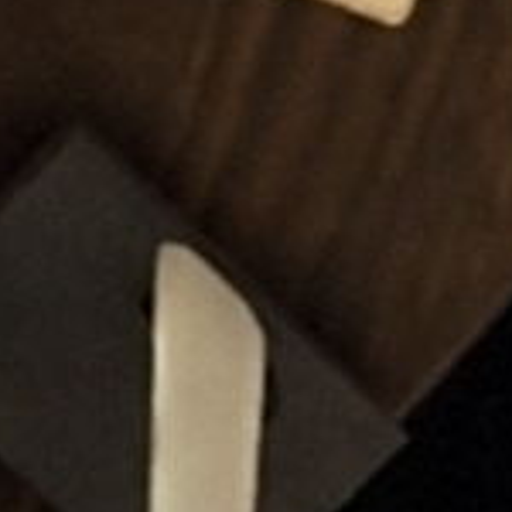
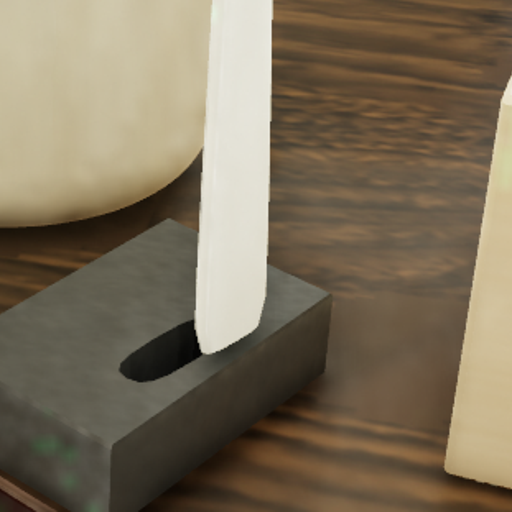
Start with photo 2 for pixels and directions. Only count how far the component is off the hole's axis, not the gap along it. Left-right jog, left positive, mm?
8 mm
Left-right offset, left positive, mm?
-8 mm
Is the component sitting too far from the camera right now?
Yes
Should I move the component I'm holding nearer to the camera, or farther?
I should move it nearer.
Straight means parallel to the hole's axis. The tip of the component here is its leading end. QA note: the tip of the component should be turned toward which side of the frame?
Left
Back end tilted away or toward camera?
away
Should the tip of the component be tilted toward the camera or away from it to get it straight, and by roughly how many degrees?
Away from the camera, 5°
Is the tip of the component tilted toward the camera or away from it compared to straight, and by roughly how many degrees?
Toward the camera, 5°
